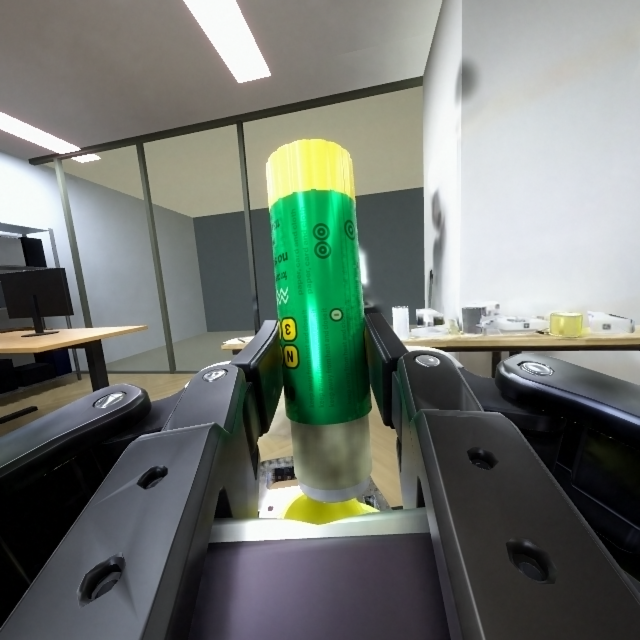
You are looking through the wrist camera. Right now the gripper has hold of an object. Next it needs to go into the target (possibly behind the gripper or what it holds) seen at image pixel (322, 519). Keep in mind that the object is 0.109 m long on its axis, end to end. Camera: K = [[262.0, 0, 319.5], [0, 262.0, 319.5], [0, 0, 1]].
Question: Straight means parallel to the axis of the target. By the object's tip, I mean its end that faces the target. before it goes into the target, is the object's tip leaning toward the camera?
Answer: yes

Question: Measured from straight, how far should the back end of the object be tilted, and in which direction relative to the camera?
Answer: 8.6°, toward the camera

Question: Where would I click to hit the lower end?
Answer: (334, 479)

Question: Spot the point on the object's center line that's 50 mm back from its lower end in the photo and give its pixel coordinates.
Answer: (322, 336)

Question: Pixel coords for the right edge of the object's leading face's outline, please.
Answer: (369, 476)

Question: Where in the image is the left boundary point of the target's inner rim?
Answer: (282, 522)

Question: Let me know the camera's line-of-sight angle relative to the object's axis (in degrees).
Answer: 59.4°

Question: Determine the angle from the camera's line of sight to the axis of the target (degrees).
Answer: 45.1°

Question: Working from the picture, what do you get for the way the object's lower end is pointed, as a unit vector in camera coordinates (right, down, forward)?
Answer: [0.08, 1.00, -0.02]

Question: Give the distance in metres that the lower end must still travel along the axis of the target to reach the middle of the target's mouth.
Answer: 0.0151 m

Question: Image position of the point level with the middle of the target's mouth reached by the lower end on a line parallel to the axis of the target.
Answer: (336, 518)

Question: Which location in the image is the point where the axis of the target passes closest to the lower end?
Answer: (319, 480)
